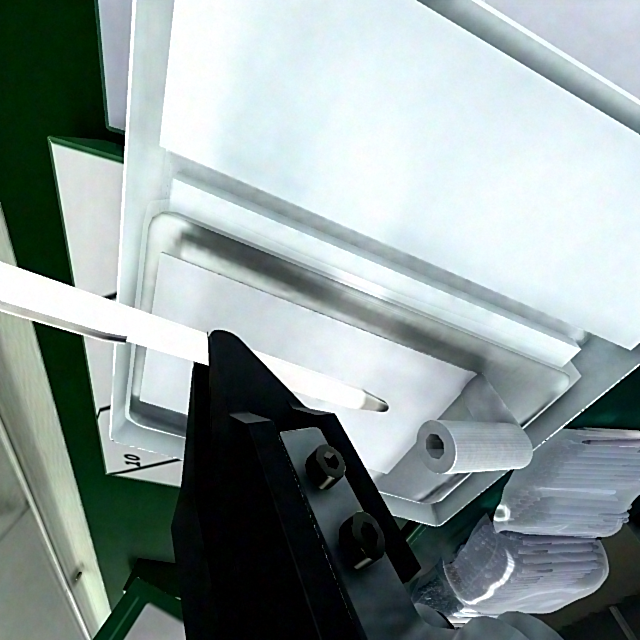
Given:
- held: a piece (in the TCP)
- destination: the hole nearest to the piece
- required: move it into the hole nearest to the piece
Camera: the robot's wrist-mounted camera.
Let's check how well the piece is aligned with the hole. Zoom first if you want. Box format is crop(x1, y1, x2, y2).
crop(290, 290, 490, 490)
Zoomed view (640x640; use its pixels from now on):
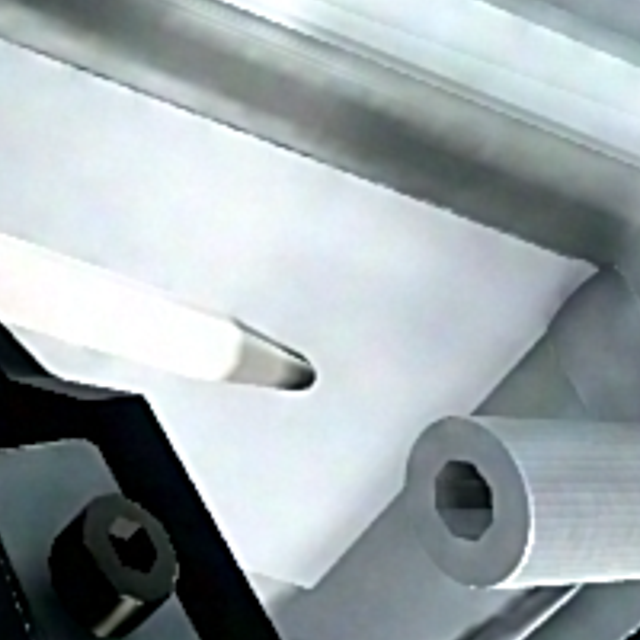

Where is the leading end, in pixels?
x=307, y=376

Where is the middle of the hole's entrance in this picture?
x=462, y=499

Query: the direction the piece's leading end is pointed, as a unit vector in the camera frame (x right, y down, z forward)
[0.81, 0.37, 0.45]

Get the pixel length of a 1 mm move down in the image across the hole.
8.8

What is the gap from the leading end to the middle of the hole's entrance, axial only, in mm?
26.6 mm

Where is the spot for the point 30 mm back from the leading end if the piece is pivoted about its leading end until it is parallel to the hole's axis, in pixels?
x=69, y=362

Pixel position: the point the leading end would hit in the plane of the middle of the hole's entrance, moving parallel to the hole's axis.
x=474, y=386

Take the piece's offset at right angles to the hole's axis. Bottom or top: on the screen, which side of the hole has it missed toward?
top

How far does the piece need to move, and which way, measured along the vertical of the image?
13.3 mm toward the bottom

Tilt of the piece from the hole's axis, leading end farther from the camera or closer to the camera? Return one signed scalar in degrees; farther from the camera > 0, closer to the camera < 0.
7

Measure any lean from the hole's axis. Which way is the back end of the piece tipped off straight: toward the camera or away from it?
The back end is tipped toward the camera.

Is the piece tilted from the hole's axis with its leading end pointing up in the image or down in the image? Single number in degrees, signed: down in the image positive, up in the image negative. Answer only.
10

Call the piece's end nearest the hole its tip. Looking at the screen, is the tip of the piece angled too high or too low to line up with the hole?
Too low
